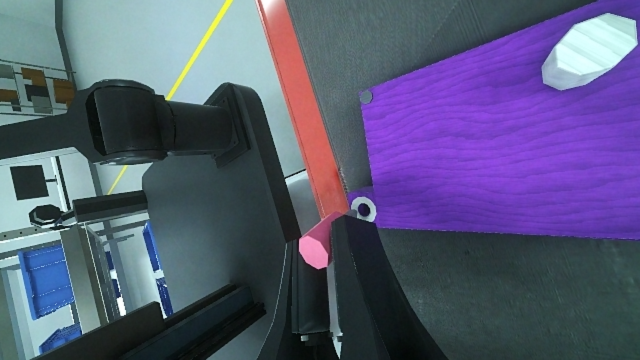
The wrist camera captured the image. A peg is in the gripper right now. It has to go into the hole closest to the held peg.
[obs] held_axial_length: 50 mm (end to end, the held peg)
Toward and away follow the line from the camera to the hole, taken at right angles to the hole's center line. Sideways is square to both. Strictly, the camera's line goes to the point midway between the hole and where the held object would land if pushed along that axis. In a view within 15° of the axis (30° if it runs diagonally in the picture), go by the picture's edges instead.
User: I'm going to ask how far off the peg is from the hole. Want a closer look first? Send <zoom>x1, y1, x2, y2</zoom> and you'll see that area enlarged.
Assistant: <zoom>320, 150, 420, 250</zoom>
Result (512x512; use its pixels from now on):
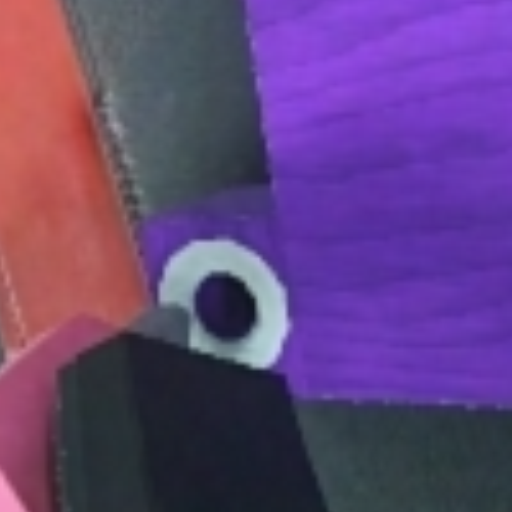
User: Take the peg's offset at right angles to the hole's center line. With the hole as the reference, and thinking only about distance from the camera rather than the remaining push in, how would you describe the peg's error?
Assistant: Further from the camera than the target
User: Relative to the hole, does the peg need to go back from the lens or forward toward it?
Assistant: Forward toward the lens, 4.3 mm.
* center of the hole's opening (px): (220, 308)
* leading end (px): (178, 316)
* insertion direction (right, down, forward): [0.61, -0.14, 0.78]
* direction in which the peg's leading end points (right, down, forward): [0.56, -0.32, 0.76]
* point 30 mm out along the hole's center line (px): (100, 373)
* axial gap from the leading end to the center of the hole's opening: 3.5 mm
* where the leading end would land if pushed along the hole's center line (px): (191, 310)
